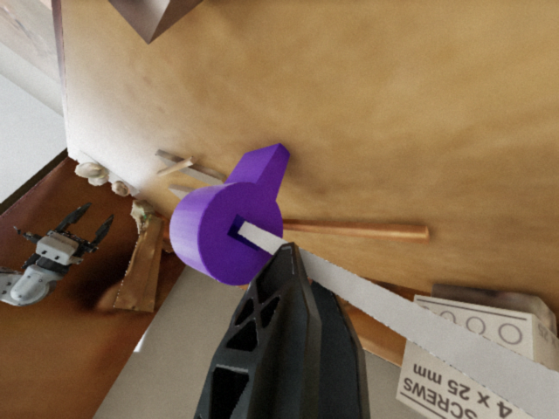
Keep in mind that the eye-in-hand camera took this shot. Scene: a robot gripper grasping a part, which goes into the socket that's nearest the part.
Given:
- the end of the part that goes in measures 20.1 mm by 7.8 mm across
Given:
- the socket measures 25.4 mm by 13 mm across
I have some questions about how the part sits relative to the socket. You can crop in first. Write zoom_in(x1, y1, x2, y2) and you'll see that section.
zoom_in(220, 140, 440, 360)
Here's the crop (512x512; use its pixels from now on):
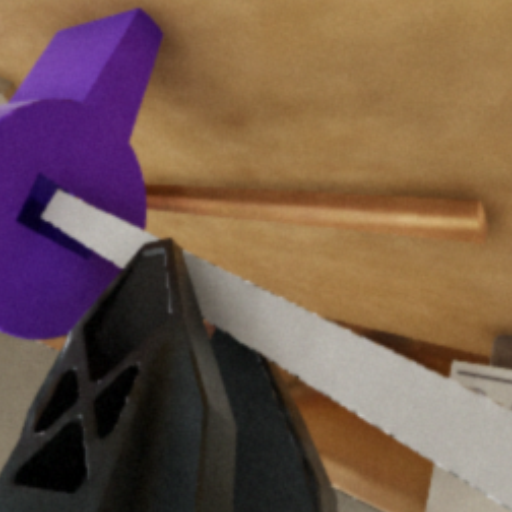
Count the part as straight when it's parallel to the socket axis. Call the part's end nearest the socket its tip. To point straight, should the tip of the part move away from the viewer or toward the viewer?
toward
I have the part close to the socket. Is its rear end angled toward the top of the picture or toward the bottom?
Bottom
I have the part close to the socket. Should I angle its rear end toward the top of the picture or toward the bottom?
Top
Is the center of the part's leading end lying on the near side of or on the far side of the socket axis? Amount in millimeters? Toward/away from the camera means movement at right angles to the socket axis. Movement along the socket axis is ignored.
far side, 0.3 mm
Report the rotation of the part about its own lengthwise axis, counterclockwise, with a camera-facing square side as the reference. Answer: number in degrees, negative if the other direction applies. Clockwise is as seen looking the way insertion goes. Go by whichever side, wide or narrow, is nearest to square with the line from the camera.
-2
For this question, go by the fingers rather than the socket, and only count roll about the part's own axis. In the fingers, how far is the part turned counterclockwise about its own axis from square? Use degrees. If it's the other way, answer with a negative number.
7
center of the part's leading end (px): (78, 220)
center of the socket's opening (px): (64, 218)
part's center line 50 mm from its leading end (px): (222, 301)
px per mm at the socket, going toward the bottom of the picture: 4.0
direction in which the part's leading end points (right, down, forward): [-0.58, -0.18, 0.79]
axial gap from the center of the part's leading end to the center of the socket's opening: 5.1 mm
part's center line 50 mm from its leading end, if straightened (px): (252, 249)
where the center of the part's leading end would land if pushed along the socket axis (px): (65, 218)
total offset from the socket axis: 0.3 mm
